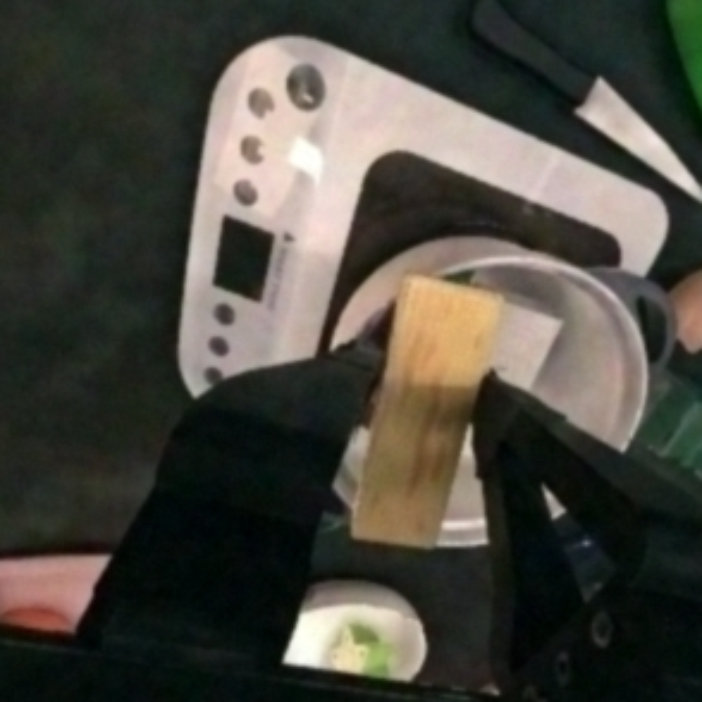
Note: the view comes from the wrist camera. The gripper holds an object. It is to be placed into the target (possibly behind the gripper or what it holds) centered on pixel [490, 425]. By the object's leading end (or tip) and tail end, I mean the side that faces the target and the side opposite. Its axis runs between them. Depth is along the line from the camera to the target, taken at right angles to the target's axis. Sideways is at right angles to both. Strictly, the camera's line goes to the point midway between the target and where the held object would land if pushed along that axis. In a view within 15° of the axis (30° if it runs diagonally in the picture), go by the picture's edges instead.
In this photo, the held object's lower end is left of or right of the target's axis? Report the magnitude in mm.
19.1 mm left

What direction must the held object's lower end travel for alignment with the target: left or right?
Right

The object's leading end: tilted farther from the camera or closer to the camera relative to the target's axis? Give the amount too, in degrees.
13 degrees farther

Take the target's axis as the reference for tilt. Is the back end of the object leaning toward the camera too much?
Yes

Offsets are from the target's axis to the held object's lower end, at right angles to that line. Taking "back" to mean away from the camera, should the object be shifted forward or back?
back
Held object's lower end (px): [418, 412]
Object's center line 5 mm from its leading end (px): [420, 418]
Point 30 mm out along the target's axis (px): [518, 481]
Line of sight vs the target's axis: 38 degrees
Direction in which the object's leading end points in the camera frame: [-0.12, -0.32, 0.94]
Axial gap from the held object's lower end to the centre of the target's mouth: 18.5 mm
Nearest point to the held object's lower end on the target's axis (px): [506, 457]
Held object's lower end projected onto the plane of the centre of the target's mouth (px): [409, 381]
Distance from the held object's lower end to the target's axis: 34.1 mm
